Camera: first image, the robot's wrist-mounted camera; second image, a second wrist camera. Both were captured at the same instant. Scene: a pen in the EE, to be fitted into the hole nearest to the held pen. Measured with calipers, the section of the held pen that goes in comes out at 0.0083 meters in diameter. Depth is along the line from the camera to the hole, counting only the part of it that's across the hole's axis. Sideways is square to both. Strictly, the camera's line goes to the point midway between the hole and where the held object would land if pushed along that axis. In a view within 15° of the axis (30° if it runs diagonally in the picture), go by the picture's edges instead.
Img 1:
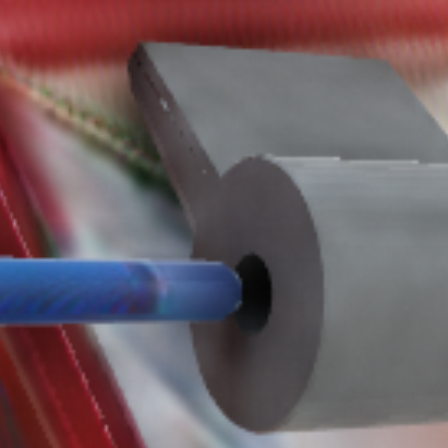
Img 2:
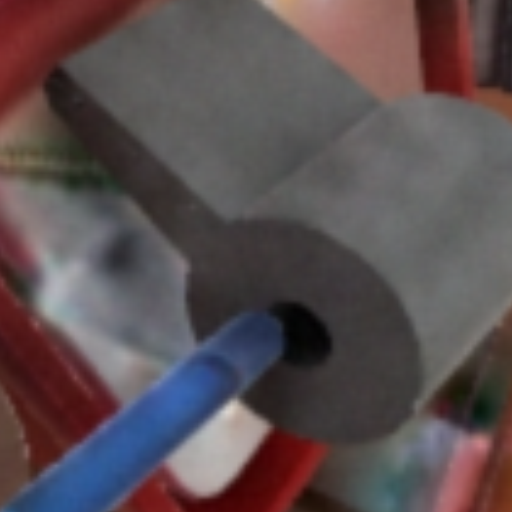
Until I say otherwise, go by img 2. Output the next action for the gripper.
Shift the pen 3 mm toward the bottom of the picture and 2 mm nearer to the camera. Then guide it straight in.
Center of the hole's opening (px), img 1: x=251, y=294
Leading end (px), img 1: x=233, y=291
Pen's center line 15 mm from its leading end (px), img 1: x=131, y=291
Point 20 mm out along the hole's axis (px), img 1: x=113, y=294
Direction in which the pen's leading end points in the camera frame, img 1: [0.91, 0.04, 0.41]
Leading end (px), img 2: x=267, y=328
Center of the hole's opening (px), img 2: x=295, y=335
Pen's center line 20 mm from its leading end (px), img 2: x=186, y=398
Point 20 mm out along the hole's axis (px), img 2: x=216, y=407
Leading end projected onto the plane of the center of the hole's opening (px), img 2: x=269, y=326
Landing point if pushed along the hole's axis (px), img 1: x=236, y=291
